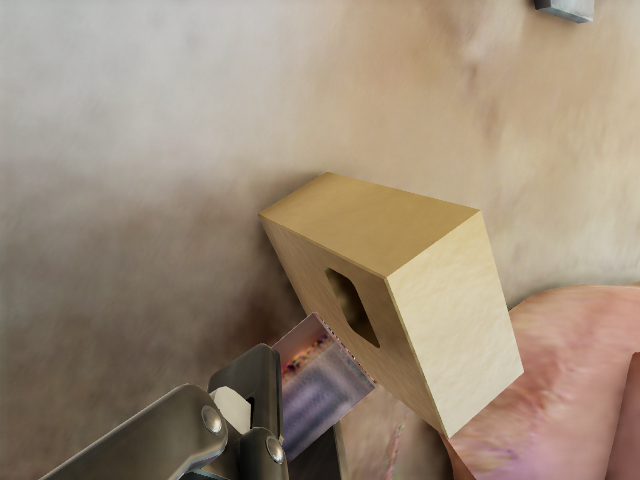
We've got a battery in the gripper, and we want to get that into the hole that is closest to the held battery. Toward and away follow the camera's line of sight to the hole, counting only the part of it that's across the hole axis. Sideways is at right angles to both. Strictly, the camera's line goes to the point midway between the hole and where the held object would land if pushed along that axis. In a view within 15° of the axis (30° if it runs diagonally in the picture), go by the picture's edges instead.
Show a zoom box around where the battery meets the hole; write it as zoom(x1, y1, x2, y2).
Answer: zoom(210, 250, 410, 450)
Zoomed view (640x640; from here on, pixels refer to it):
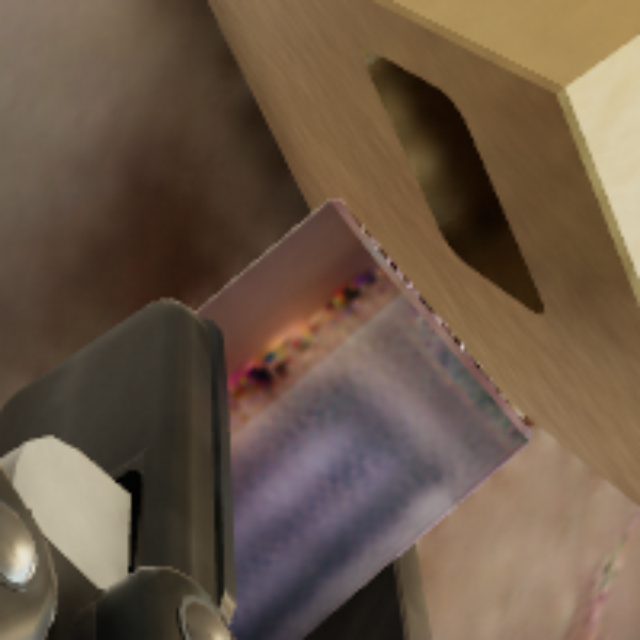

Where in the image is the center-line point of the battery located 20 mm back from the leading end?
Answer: [267, 458]

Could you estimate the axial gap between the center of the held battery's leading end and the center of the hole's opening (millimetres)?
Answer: 9.1 mm

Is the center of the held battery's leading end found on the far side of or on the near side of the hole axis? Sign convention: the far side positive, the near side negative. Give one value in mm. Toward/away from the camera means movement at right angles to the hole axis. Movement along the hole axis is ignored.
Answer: -0.9

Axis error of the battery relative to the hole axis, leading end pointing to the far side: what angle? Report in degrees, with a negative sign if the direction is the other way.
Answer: -15

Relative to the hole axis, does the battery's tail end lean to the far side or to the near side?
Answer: far side

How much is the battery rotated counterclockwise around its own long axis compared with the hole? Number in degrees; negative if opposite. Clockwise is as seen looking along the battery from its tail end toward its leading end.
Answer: +3

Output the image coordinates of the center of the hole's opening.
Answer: [452, 181]

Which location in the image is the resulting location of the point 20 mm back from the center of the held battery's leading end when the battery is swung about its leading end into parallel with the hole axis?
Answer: [258, 447]

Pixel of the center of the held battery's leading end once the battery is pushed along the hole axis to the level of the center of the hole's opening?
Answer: [510, 257]

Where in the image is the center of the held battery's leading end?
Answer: [434, 314]

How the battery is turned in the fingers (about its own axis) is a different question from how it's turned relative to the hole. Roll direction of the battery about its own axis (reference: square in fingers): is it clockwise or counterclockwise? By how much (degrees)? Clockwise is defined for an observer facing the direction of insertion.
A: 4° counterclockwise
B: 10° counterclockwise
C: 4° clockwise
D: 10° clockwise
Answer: C
